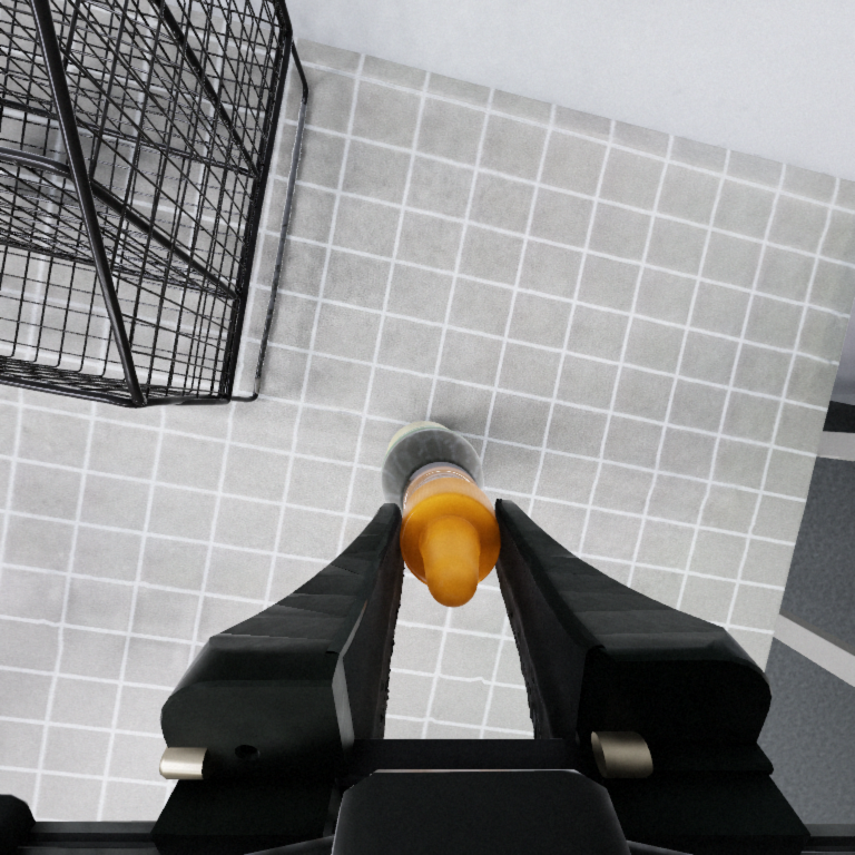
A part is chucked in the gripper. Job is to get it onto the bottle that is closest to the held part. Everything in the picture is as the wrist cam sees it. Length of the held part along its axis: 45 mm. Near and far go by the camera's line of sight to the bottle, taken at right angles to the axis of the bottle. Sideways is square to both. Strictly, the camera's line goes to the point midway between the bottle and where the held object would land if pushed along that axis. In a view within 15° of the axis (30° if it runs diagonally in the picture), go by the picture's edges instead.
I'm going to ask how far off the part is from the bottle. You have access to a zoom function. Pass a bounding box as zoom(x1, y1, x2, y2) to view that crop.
zoom(360, 420, 570, 630)
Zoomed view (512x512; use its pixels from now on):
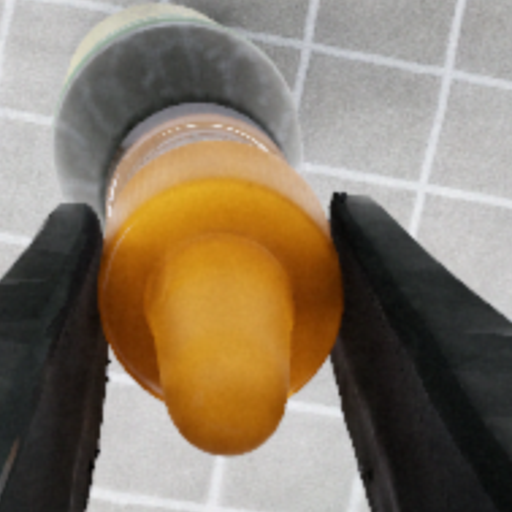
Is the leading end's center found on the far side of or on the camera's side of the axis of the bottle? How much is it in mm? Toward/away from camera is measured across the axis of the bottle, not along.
Camera's side, 0.5 mm
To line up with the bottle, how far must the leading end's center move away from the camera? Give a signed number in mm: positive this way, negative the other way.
+0.5
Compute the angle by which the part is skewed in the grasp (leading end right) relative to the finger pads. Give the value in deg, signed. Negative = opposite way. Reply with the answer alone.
0
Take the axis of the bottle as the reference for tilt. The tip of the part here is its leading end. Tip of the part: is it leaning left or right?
Right.
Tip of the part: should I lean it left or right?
Left.
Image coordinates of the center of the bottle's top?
(206,215)
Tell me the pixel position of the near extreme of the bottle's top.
(176,140)
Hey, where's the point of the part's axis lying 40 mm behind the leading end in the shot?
(225,392)
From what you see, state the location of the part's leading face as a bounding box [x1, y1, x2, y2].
[105, 138, 330, 359]
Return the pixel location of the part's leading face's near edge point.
(176,145)
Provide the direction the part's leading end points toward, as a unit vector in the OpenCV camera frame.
[0.04, -0.07, 1.00]
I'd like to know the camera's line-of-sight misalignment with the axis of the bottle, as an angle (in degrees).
18°
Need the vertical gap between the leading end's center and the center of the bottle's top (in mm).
17.5 mm
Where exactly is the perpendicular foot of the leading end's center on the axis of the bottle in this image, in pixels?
(220,251)
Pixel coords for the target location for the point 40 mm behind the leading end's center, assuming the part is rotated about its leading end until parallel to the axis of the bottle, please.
(272,389)
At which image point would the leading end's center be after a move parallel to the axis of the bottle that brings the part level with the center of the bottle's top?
(203,213)
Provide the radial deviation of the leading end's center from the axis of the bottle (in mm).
0.6 mm
